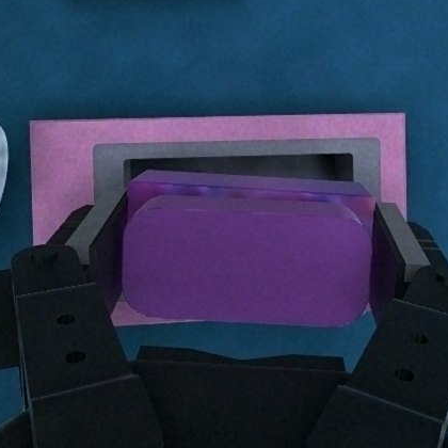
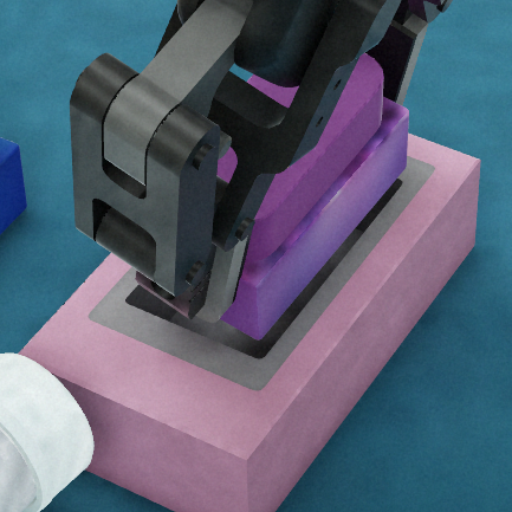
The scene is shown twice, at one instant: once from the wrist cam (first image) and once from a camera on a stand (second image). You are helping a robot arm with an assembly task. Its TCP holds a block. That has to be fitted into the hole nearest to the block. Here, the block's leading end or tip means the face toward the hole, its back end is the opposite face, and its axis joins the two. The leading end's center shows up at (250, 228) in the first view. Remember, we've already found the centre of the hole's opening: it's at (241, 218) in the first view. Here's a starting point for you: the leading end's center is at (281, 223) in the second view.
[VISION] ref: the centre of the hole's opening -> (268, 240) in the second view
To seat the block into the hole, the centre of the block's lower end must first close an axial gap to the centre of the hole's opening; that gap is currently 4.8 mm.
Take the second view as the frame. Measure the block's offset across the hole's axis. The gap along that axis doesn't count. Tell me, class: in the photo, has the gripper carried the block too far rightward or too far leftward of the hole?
It has carried it too far rightward.
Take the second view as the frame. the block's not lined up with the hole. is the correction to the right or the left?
to the left
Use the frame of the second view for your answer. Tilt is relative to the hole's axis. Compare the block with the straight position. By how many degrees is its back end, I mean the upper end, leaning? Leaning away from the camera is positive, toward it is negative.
-8°
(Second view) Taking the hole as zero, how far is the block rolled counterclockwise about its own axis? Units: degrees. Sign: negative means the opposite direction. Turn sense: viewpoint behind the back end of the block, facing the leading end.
-4
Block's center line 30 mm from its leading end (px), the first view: (249, 260)
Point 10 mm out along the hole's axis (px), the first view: (245, 223)
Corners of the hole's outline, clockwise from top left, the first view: (122, 159), (353, 152), (355, 273), (126, 285)
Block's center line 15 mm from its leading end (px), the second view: (281, 182)
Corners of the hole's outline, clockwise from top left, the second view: (274, 132), (406, 181), (261, 360), (122, 301)
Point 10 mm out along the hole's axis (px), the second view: (268, 208)
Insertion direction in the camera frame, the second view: [0.01, 0.73, 0.68]
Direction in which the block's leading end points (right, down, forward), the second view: [0.01, 0.63, 0.78]
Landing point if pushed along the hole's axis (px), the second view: (281, 238)
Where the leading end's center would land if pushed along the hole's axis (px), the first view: (248, 225)
